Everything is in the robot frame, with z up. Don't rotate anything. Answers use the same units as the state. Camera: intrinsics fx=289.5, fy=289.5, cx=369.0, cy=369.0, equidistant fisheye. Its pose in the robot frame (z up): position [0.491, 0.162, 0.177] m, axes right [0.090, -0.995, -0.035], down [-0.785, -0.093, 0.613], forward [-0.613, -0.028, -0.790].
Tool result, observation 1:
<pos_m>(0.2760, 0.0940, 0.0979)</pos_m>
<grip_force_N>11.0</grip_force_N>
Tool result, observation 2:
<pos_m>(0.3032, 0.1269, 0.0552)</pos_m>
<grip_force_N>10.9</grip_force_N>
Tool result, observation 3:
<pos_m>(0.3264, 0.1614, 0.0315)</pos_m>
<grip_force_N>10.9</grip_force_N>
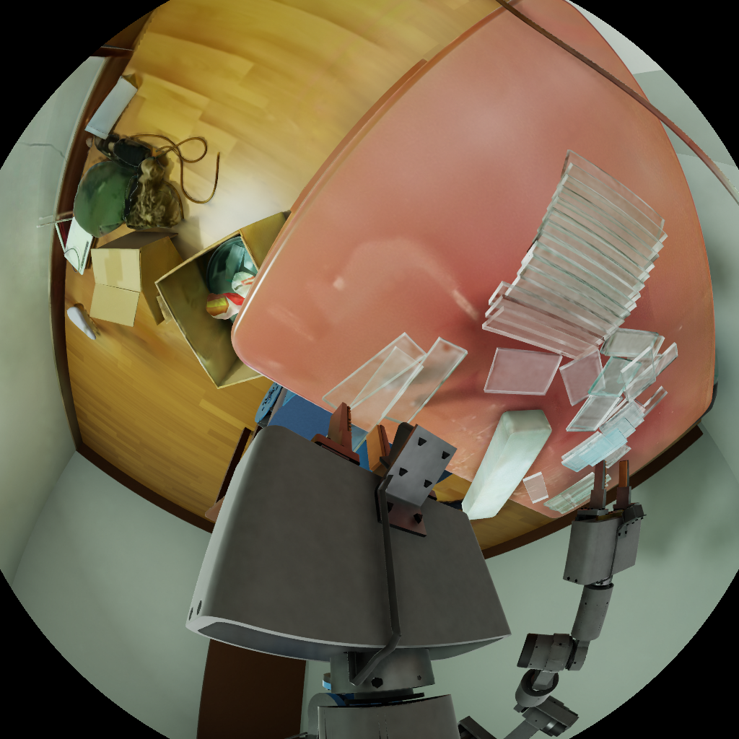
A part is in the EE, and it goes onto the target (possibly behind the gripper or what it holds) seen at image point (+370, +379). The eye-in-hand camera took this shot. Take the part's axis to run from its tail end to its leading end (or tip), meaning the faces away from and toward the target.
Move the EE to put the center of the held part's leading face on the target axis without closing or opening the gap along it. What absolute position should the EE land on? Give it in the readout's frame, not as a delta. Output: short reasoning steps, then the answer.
Now at (0.3264, 0.1614, 0.0315)
Move by (0.0079, 0.0012, 0.0000)
x: 0.3264 + 0.0079 = 0.3343
y: 0.1614 + 0.0012 = 0.1626
z: 0.0315 + 0.0000 = 0.0315
=> (0.3343, 0.1626, 0.0315)
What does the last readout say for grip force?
10.9 N
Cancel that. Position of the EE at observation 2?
(0.3032, 0.1269, 0.0552)
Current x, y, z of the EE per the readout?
(0.3264, 0.1614, 0.0315)
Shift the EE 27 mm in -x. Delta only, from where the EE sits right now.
(-0.0270, 0.0000, 0.0000)
